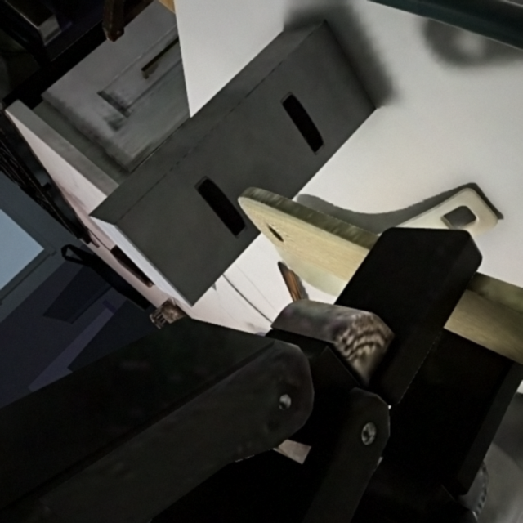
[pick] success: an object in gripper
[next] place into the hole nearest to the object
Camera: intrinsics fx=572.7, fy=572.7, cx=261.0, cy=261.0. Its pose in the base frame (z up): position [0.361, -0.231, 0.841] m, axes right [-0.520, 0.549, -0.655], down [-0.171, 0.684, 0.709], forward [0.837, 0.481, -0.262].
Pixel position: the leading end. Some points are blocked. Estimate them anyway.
(253, 212)
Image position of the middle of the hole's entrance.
(222, 207)
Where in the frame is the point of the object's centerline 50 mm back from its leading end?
(327, 241)
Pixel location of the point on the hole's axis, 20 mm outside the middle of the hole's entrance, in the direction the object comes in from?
(246, 211)
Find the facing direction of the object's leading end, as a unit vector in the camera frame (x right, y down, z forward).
[-0.44, -0.25, 0.86]
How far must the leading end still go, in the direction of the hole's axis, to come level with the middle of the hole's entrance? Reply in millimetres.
29.6 mm
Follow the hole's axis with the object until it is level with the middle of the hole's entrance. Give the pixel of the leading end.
(217, 205)
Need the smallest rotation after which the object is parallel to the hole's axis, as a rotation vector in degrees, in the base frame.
[0, -6, 0]
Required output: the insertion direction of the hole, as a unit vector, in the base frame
[1.00, 0.00, 0.00]
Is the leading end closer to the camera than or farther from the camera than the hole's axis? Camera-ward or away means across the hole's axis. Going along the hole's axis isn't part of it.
Closer
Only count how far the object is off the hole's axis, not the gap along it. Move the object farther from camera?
Yes
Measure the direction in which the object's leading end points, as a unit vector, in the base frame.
[0.99, 0.00, -0.11]
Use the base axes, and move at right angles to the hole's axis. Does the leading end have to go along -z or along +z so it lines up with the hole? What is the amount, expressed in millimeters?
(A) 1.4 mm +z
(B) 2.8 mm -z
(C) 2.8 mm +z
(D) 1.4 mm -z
D
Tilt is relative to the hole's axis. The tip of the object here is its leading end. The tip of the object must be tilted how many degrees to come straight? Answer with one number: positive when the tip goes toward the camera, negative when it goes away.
+4°
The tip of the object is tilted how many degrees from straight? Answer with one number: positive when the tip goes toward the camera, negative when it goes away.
-4°
